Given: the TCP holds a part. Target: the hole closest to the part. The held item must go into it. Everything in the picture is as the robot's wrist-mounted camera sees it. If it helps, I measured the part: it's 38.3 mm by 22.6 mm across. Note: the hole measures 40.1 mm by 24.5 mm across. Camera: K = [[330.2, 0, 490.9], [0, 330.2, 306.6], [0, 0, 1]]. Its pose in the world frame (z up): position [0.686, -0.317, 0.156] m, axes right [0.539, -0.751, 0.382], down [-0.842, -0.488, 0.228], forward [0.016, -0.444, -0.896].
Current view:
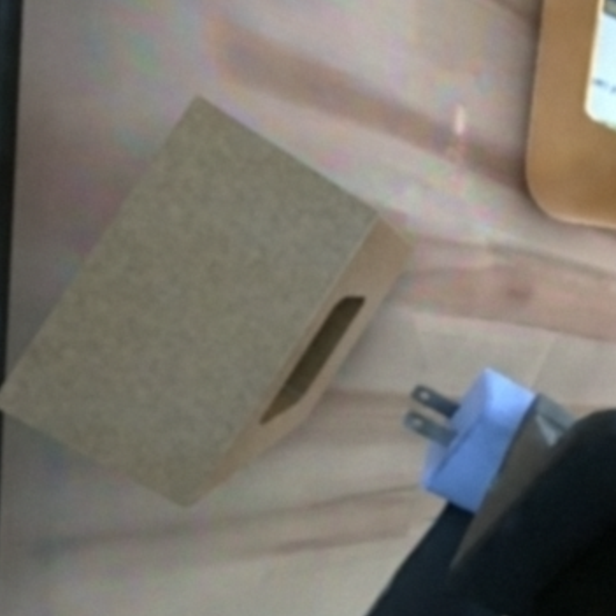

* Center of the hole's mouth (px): (318, 354)
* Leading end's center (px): (410, 401)
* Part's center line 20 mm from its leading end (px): (465, 430)
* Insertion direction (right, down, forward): [-0.84, -0.54, -0.08]
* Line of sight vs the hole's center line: 76 degrees
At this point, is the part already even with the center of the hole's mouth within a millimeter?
No
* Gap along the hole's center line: 29 mm
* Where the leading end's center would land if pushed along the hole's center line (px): (325, 350)
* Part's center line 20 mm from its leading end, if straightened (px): (465, 434)
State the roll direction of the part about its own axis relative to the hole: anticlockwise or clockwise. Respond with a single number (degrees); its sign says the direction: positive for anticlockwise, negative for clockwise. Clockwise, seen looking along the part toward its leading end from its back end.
17
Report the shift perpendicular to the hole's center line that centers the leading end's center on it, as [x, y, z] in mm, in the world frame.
[-0.7, 1.4, 3.5]
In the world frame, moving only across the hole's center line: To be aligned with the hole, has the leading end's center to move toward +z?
Yes
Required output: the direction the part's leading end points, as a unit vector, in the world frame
[0.00, 0.97, -0.23]
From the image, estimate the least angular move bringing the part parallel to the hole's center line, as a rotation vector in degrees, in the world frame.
[-9, 0, 0]
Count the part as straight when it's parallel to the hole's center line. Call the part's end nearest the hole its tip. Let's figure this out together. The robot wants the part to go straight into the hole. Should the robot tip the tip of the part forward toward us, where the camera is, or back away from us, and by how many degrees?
Back away from us, 8 degrees.
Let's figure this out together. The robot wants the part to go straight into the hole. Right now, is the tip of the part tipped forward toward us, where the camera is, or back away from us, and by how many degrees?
Forward toward us, 8 degrees.
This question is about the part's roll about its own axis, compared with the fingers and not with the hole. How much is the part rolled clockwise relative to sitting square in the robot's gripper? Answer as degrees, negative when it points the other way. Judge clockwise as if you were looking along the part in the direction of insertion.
0
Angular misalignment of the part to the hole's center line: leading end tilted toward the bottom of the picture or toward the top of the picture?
Down
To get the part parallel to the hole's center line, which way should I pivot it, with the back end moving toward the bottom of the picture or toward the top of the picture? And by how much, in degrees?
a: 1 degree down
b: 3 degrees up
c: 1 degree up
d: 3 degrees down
d
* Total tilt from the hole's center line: 9 degrees
